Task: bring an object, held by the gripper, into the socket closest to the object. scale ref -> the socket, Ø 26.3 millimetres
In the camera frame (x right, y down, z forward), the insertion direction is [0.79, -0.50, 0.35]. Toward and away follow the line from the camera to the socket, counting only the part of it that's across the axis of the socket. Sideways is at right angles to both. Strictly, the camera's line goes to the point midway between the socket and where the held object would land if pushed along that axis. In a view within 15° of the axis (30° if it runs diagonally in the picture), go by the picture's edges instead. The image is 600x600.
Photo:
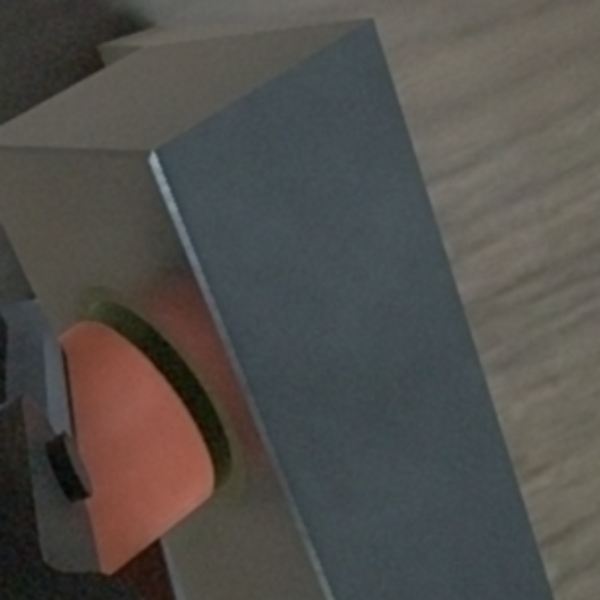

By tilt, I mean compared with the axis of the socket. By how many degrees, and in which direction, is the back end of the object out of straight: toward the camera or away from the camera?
2°, away from the camera
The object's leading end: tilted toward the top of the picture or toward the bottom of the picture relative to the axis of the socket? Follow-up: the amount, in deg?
1° up
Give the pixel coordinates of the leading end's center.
(141, 409)
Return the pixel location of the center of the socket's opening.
(154, 395)
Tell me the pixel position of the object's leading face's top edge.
(78, 323)
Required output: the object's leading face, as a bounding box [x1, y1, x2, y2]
[75, 319, 215, 498]
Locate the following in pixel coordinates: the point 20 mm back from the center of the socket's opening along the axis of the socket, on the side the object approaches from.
(20, 491)
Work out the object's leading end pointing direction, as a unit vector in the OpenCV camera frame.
[0.79, -0.52, 0.32]
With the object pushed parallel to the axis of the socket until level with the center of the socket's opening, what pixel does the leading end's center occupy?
(160, 395)
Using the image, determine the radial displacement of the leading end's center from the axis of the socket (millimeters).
2
